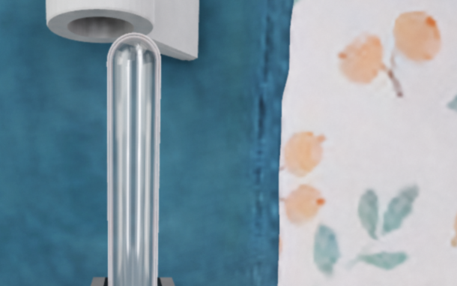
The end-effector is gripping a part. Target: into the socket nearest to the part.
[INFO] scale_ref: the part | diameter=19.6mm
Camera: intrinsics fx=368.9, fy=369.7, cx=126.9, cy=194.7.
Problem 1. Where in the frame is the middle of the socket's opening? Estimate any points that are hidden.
(100, 28)

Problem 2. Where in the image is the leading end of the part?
(134, 33)

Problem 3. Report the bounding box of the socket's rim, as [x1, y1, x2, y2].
[67, 16, 134, 38]

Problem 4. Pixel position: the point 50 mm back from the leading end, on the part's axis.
(133, 172)

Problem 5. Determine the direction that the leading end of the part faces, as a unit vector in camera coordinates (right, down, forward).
[0.00, -0.99, -0.16]

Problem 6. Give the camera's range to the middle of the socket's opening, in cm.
14.8 cm

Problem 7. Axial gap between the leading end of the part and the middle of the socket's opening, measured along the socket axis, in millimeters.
2.4 mm

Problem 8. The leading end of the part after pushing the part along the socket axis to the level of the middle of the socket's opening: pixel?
(134, 26)

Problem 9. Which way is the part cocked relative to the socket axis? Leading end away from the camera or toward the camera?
toward

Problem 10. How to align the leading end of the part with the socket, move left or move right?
left

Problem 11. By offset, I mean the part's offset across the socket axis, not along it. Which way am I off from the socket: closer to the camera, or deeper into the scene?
Closer to the camera.

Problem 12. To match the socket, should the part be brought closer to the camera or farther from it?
Farther

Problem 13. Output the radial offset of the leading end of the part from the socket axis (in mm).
12.2 mm
